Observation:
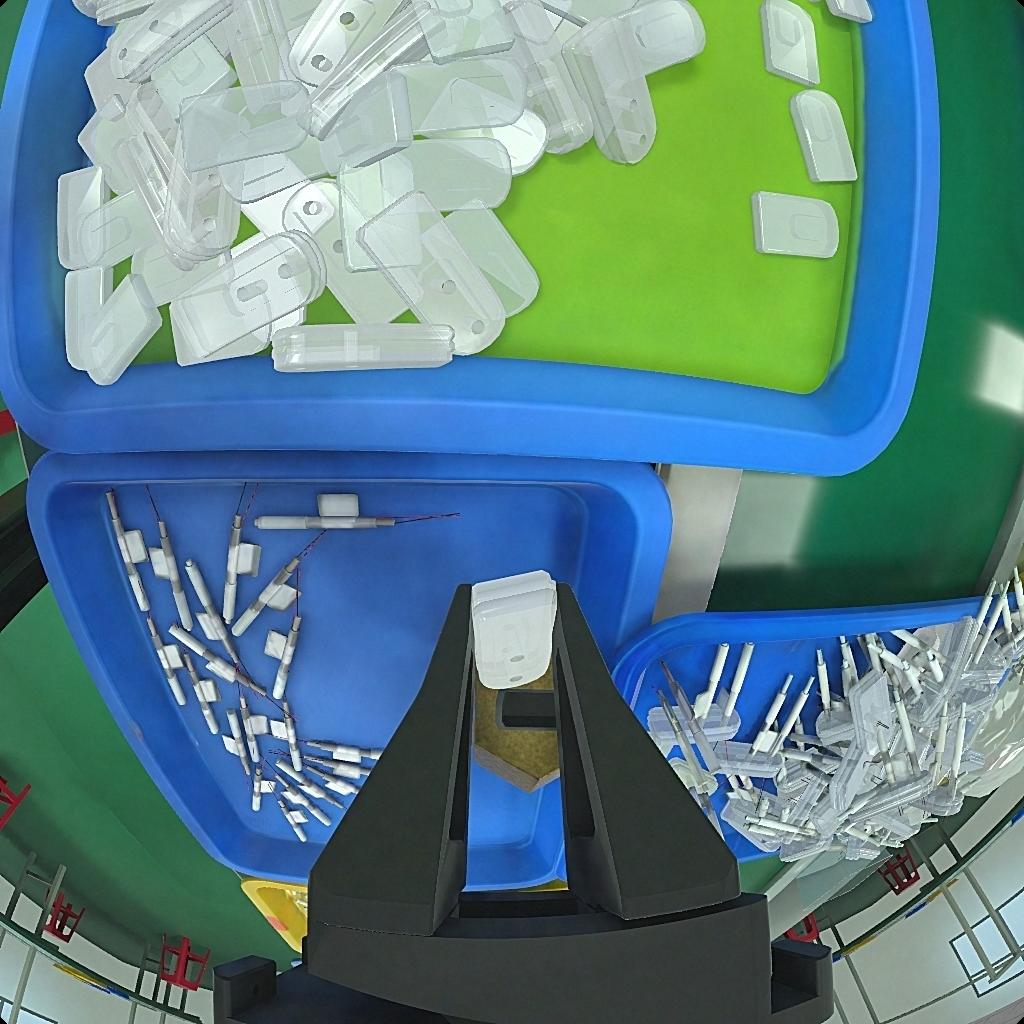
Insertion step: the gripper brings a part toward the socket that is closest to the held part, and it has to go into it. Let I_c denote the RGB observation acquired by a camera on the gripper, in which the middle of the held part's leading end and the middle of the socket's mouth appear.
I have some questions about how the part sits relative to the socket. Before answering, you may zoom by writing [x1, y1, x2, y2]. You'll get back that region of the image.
[410, 570, 610, 770]
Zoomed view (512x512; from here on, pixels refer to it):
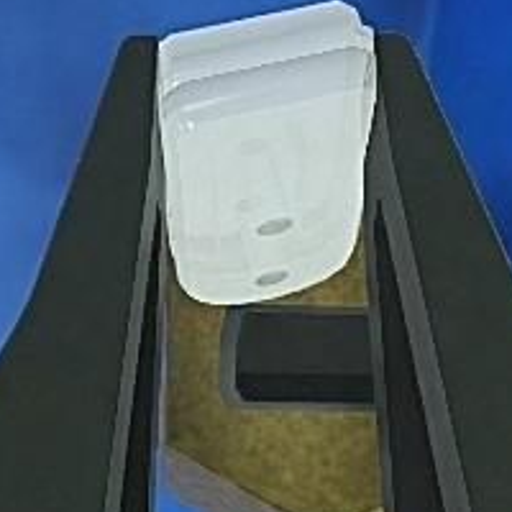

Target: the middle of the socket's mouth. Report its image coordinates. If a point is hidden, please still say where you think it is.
(328, 357)

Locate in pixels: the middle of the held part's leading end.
(260, 265)

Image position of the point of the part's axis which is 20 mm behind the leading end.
(262, 194)

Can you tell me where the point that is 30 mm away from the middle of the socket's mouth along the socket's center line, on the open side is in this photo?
(362, 272)

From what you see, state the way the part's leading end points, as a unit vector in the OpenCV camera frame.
[-0.01, 0.67, 0.74]

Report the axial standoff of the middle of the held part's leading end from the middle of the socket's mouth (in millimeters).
8 mm

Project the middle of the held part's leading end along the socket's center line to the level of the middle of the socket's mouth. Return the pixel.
(255, 288)

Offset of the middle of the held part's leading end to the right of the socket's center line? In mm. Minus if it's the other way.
-11

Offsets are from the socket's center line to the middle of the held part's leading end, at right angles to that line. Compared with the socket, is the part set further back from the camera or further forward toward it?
Further back

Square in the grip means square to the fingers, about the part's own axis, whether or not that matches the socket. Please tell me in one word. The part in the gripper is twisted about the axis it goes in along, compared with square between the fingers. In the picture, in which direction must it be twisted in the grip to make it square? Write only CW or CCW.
CW

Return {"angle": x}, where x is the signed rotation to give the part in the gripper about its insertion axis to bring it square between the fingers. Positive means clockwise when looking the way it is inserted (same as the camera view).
{"angle": 13.4}

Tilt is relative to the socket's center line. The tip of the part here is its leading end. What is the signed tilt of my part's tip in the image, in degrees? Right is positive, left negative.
3.6°

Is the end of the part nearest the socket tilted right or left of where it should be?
right

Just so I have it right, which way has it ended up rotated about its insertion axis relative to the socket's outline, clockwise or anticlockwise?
Anticlockwise
